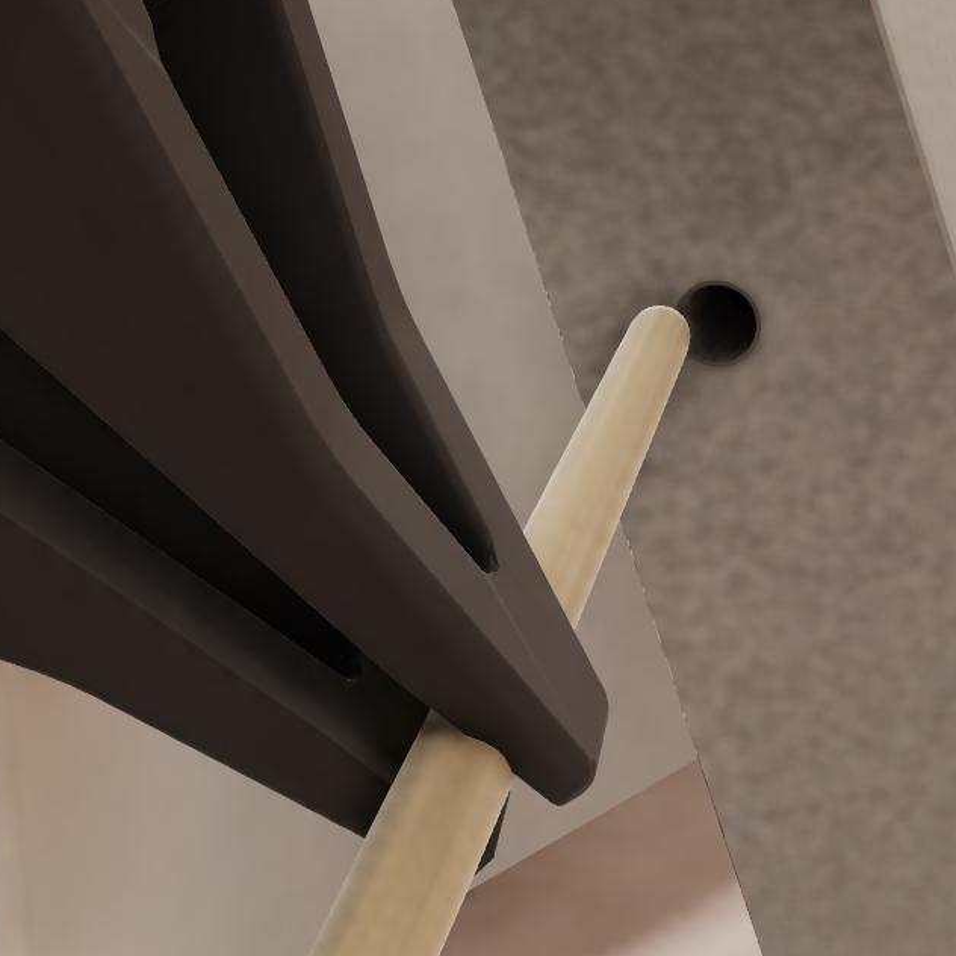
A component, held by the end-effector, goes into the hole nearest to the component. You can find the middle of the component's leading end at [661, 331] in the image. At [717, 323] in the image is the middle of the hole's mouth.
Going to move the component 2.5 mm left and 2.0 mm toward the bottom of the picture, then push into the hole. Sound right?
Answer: No. That move goes the wrong way. Tilt the component's rear end 7 degrees left, pivoting on its leading end. Move the component 2.5 mm right and 2.0 mm toward the bottom of the picture. Then guide it straight in.
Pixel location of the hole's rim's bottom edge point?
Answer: [716, 362]
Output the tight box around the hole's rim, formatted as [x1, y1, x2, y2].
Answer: [678, 285, 756, 362]
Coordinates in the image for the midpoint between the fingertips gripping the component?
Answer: [540, 801]
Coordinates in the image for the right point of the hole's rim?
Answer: [756, 326]
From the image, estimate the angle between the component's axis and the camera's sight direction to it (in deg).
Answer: 17
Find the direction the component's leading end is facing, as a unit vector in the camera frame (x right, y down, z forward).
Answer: [0.20, -0.30, 0.93]
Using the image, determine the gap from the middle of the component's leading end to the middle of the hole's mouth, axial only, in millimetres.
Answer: 12.1
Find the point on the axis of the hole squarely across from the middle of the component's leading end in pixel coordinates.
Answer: [687, 354]
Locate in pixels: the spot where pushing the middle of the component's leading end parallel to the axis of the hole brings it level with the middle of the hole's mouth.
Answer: [692, 301]
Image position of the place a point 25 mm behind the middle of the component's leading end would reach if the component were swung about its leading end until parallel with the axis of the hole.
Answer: [593, 399]
